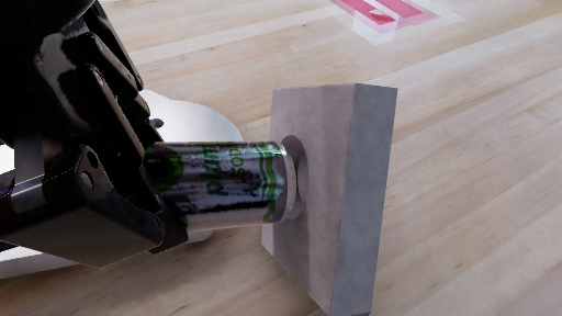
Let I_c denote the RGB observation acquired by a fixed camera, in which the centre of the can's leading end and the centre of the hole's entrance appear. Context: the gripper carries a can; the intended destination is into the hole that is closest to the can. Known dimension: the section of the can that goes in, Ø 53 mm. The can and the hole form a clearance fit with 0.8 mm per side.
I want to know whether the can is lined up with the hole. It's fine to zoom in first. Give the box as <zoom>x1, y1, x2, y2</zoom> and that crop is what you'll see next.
<zoom>150, 90, 350, 290</zoom>
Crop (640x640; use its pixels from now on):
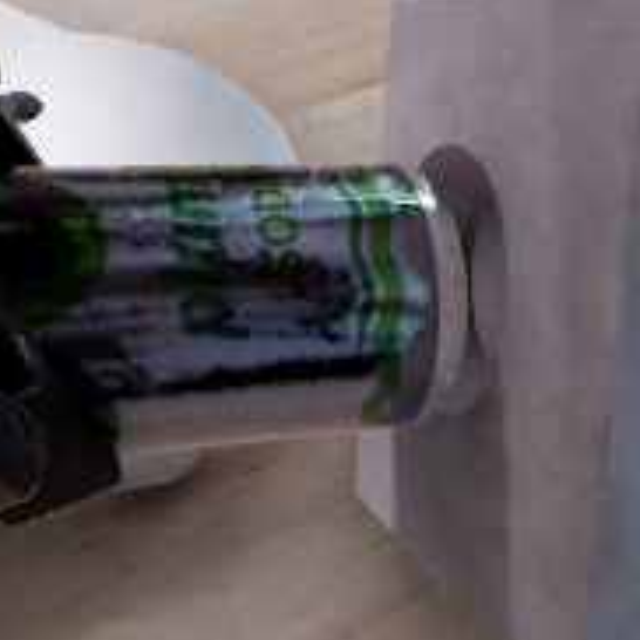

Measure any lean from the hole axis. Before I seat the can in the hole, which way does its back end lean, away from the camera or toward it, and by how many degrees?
Away from the camera, by 1.9 degrees.

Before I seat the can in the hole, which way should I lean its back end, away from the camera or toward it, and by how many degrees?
Toward the camera, by 1.9 degrees.

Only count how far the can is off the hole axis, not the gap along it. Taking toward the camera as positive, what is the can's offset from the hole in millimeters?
-2.6 mm

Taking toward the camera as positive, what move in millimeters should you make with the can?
2.6 mm

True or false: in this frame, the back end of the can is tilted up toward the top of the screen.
False
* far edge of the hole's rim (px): [393, 278]
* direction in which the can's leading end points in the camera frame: [0.93, -0.03, 0.37]
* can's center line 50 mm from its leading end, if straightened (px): [180, 292]
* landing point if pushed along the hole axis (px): [439, 291]
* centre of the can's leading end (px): [424, 291]
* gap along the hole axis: 3.3 mm
